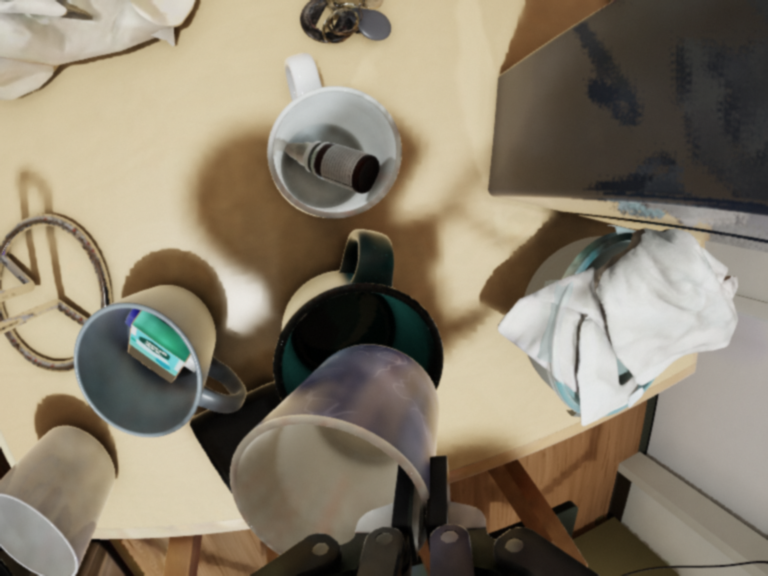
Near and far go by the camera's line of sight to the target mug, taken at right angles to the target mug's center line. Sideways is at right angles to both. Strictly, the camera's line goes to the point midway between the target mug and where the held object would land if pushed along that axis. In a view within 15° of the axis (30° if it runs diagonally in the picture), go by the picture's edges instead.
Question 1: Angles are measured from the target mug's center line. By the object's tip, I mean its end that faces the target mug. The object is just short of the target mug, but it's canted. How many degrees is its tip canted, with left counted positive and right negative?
-20°
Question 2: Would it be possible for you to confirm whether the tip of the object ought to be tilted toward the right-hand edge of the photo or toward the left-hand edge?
It ought to be tilted toward the left-hand edge.
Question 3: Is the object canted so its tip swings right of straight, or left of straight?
Right
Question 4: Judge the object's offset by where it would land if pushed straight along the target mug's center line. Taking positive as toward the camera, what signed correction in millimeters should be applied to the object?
+16 mm
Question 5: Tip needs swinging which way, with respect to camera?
Toward the camera.
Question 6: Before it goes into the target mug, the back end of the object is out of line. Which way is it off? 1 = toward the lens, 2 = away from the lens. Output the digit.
1
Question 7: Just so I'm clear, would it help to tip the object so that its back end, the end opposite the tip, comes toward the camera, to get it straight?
No
